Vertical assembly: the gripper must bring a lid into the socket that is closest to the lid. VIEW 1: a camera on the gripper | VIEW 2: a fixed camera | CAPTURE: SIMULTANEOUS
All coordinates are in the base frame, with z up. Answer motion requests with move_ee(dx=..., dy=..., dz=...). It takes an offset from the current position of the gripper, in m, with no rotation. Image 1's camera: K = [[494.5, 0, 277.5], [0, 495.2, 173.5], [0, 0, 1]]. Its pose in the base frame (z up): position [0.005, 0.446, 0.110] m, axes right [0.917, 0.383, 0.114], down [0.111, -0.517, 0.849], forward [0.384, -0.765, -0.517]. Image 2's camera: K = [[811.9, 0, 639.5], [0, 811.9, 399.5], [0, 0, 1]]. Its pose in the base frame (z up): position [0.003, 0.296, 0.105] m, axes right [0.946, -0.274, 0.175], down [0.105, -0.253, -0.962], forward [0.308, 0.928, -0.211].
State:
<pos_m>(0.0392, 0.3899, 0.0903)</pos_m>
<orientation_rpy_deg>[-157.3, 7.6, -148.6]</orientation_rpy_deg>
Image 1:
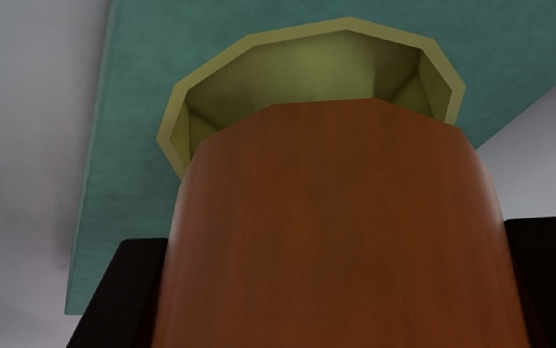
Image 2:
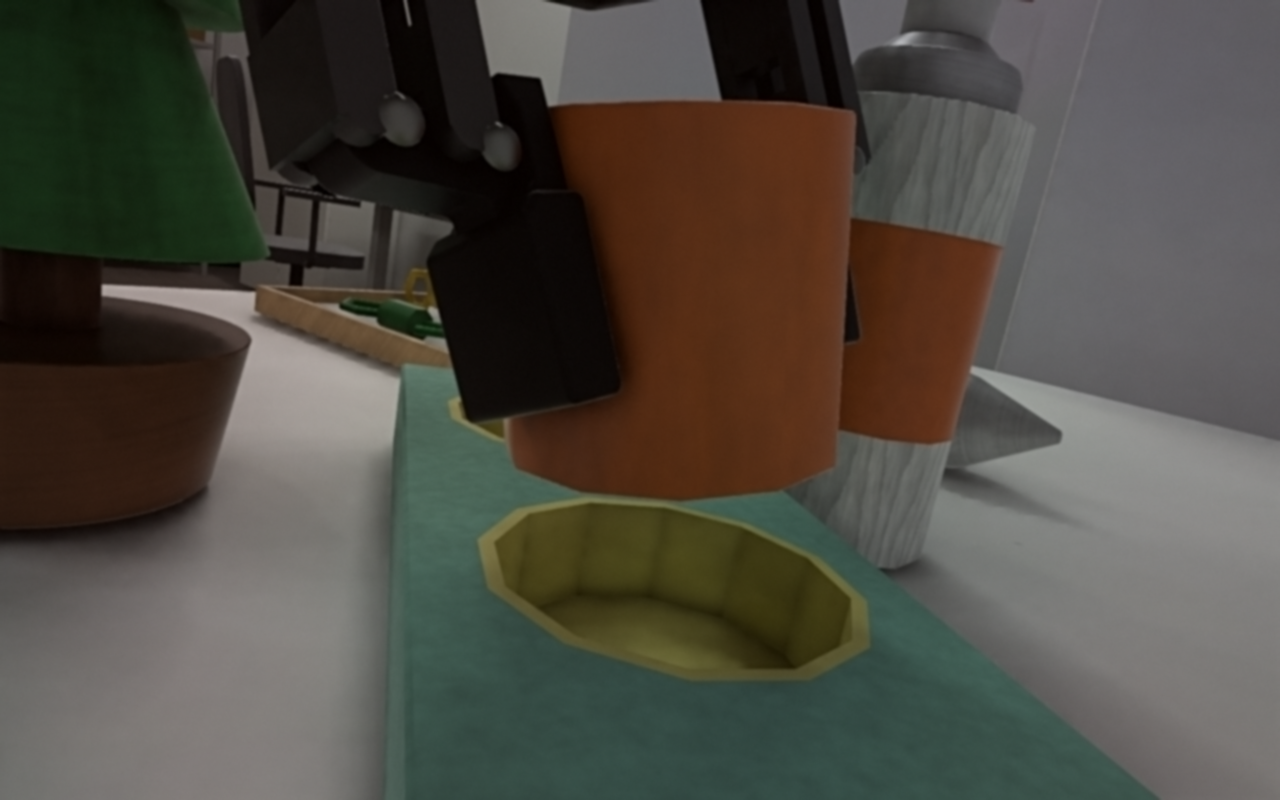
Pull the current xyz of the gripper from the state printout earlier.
(0.0392, 0.3899, 0.0903)

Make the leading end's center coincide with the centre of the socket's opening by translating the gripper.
move_ee(dx=0.0019, dy=-0.0050, dz=-0.0157)

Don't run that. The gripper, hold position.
move_ee(dx=0.0000, dy=0.0000, dz=0.0000)
